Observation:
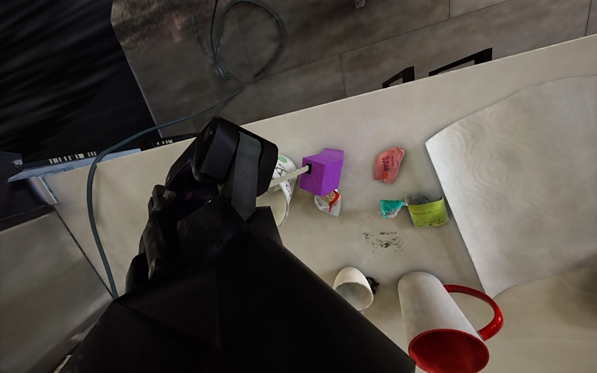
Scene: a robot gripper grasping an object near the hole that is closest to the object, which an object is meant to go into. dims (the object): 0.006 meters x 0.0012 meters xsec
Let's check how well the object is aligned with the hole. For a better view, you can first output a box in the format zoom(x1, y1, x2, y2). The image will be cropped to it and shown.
zoom(250, 130, 350, 230)
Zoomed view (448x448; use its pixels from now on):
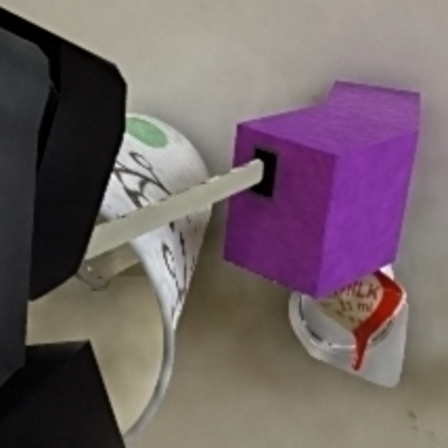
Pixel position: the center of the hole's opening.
(263, 173)
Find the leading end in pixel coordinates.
(261, 169)
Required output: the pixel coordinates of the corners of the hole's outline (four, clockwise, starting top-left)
(255, 147), (277, 154), (271, 198), (250, 190)
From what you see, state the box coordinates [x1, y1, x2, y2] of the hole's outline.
[250, 147, 277, 198]
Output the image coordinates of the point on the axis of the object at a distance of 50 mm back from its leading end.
(127, 227)
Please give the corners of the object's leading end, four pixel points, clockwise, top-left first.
(259, 158), (263, 159), (262, 180), (258, 179)
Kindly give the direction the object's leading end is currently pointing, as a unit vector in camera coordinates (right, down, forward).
[0.60, -0.31, 0.73]
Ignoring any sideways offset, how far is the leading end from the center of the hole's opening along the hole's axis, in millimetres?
6 mm
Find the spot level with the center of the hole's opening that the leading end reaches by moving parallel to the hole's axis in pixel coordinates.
(275, 165)
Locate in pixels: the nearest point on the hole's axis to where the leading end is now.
(249, 177)
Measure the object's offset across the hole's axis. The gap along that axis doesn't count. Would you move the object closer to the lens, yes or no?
No
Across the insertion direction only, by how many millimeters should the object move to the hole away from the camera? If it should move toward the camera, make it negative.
+4 mm
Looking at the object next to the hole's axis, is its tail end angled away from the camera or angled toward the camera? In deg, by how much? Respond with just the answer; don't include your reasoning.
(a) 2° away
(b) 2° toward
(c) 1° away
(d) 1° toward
b
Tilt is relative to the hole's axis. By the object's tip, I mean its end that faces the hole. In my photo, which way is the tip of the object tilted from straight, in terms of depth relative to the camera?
Away from the camera
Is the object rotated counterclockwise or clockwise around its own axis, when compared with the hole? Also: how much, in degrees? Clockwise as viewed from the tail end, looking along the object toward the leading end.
Hard to tell from this view: somewhere between 5° clockwise and 23° counterclockwise. A closer look or another angle would help.
